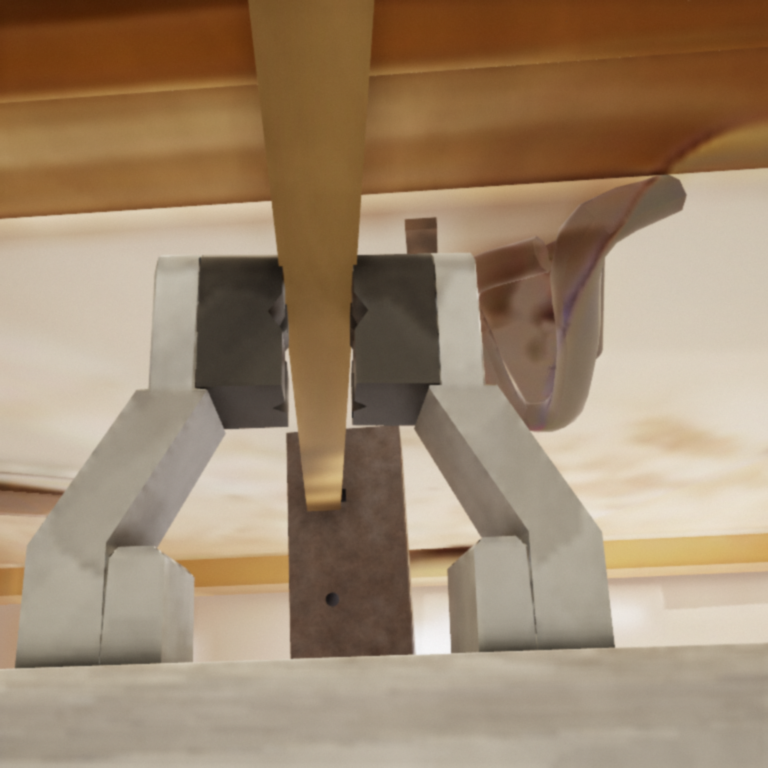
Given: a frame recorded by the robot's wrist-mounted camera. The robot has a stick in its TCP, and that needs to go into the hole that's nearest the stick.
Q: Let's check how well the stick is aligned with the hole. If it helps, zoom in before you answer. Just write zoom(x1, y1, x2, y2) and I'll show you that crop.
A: zoom(290, 450, 390, 550)
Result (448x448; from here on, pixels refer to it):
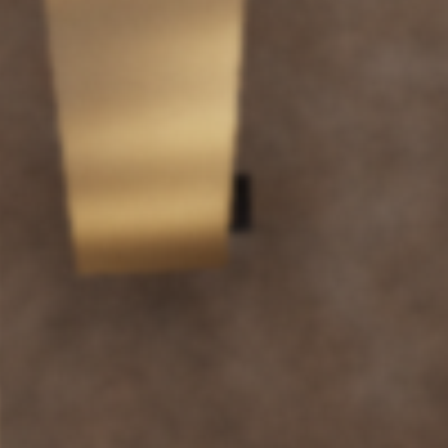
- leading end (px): (150, 247)
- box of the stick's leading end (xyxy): [76, 219, 225, 274]
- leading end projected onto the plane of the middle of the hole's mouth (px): (166, 275)

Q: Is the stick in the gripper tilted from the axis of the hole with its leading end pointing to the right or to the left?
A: left
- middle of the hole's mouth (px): (173, 207)
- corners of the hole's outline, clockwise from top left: (96, 183), (249, 172), (251, 230), (98, 241)
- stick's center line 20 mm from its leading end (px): (149, 174)
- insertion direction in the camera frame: [0.05, 0.34, 0.94]
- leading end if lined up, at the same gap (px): (158, 176)

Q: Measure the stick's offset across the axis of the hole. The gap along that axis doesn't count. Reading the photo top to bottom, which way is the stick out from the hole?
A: Toward the bottom

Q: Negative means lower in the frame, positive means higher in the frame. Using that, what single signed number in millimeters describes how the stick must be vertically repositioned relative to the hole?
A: +4.4 mm

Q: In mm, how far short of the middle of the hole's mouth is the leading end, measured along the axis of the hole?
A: Unclear from nearly end-on: roughly 0 to 12 mm. A side view would help.
